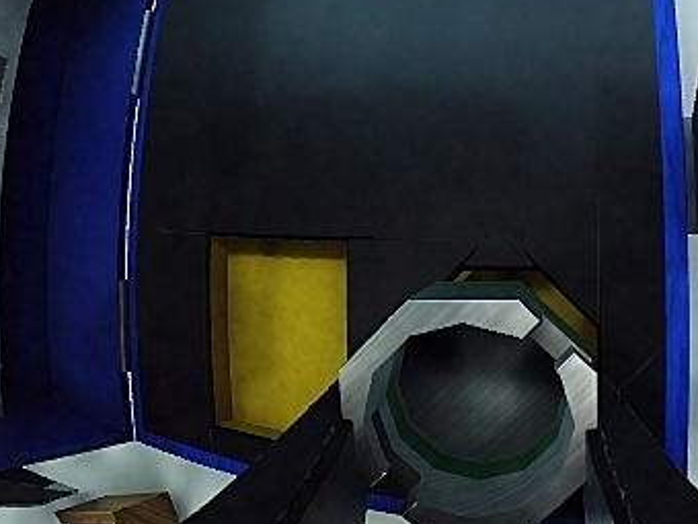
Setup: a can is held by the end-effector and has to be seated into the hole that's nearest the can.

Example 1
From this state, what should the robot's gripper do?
Swing the can's tail end 13 deg left and 3 deg up in the image, pivoting on its leading end. Then guide it straight in.
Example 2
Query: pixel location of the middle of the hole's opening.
(498, 366)
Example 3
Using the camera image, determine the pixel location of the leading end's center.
(481, 378)
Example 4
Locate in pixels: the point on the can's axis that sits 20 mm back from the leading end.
(472, 407)
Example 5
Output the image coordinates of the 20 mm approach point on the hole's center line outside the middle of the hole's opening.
(470, 385)
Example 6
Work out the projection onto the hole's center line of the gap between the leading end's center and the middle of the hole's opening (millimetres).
11.8
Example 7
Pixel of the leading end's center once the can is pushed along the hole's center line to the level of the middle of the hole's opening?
(497, 368)
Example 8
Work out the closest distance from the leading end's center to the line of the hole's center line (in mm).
0.5
